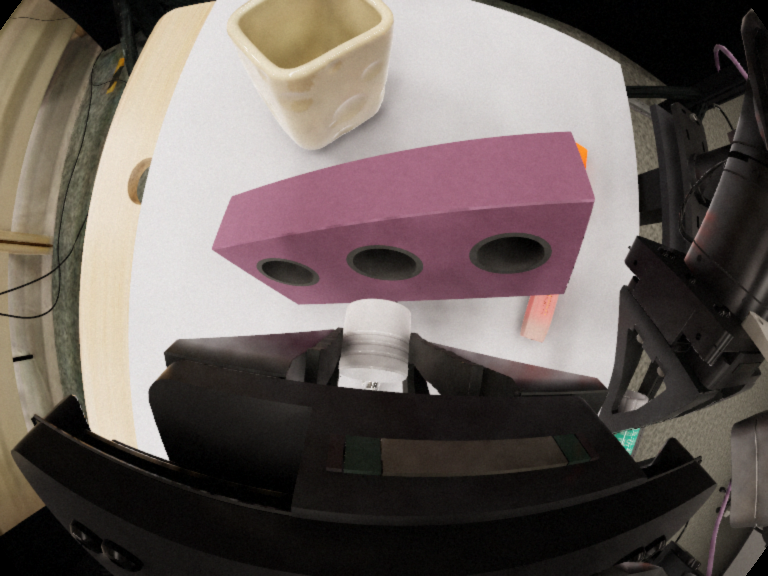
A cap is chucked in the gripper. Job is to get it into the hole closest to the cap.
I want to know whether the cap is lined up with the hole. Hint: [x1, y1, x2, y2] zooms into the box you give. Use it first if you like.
[290, 220, 490, 420]
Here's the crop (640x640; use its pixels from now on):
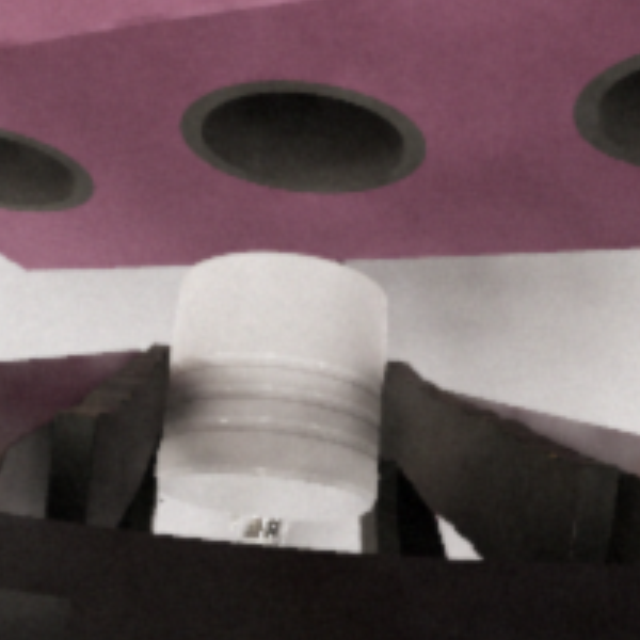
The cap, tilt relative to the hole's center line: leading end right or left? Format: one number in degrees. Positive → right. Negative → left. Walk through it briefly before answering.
Leading end at (284, 296)
20 mm back along its center line: (268, 455)
If it were straight, that would be at (265, 458)
The difference has a component of 2.4 px right
At about 8.68 px/mm, that's 2.4 / 8.68 = 0.3 mm
Its rear end leans asin(0.3 / 20) = 1° that way, so its leading end points left
Answer: -1
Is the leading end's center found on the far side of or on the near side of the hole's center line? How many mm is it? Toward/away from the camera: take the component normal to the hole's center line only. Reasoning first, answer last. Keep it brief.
Leading end at (284, 296), hole at (302, 142)
Gap along the axis ≈ 20.5 mm
Pushed straight in, it lands at (301, 145)
Its miss has a component of 2.6 px to the far side
Scale that way ≈ 3.43 px/mm
Offset = 2.6 / 3.43 = 0.8 mm
Answer: Far side, 0.8 mm
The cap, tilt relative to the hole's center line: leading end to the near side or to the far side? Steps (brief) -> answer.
If it were straight, the cap would be seen about 72° from end-on
It's seen about 67° from end-on
Its rear end leans 72 - 67 = 5° to the near side, so its leading end points to the far side
Answer: Far side
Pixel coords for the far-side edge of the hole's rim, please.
(297, 184)
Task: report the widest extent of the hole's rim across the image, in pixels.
206 px
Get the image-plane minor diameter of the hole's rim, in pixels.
91 px
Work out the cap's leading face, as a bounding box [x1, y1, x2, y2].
[181, 251, 387, 333]
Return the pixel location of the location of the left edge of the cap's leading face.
(181, 285)
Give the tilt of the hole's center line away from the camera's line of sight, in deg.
64°
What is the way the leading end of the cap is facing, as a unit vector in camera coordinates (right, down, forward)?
[0.08, -0.88, 0.46]
